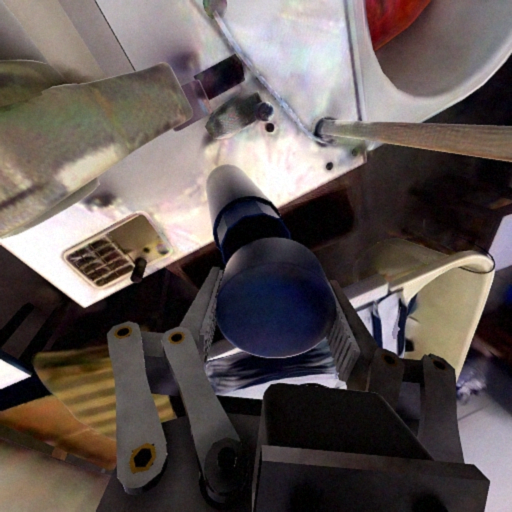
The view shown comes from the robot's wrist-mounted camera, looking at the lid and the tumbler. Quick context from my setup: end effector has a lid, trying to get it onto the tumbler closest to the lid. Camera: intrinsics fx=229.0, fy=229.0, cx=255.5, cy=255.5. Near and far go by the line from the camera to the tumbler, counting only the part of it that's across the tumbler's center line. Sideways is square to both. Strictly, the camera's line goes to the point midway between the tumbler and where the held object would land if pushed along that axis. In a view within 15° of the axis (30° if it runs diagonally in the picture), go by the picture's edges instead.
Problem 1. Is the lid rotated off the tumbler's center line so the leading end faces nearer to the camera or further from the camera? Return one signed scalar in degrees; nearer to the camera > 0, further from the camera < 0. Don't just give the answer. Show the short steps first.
Leading end at [273, 282]
30 mm back along its center line: [274, 313]
If it were straight, that would be at [288, 315]
The difference has a component of 5.9 px nearer to the camera
At about 1.22 px/mm, that's 5.9 / 1.22 = 4.8 mm
Its tail end leans asin(4.8 / 30) = 9° that way, so its leading end points further from the camera
So: -9

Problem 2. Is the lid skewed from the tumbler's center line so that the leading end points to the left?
No

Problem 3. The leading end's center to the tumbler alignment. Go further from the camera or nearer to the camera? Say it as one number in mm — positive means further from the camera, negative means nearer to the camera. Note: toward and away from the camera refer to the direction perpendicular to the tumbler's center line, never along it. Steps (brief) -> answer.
Leading end at [273, 282], tumbler at [256, 247]
Gap along the axis ≈ 43.1 mm
Pushed straight on, it lands at [257, 251]
Its miss has a component of 3.6 px further from the camera
Scale that way ≈ 1.03 px/mm
Offset = 3.6 / 1.03 = 3.5 mm
So: -3.5
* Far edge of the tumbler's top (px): [269, 273]
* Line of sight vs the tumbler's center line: 32°
